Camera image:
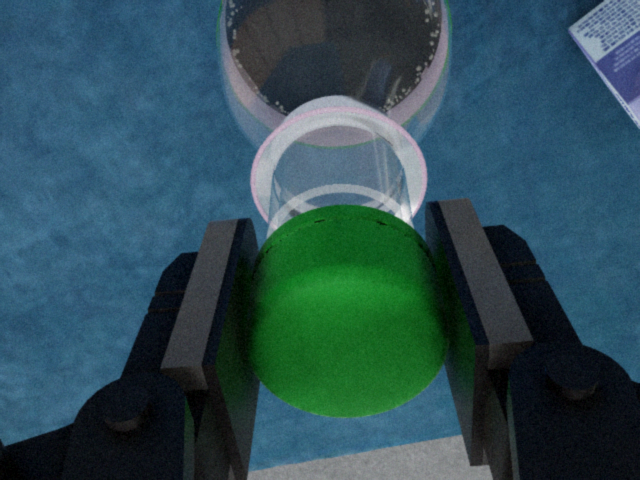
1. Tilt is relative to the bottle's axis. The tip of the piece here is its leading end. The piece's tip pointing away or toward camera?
away
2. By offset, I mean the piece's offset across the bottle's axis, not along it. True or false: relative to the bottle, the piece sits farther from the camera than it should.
True
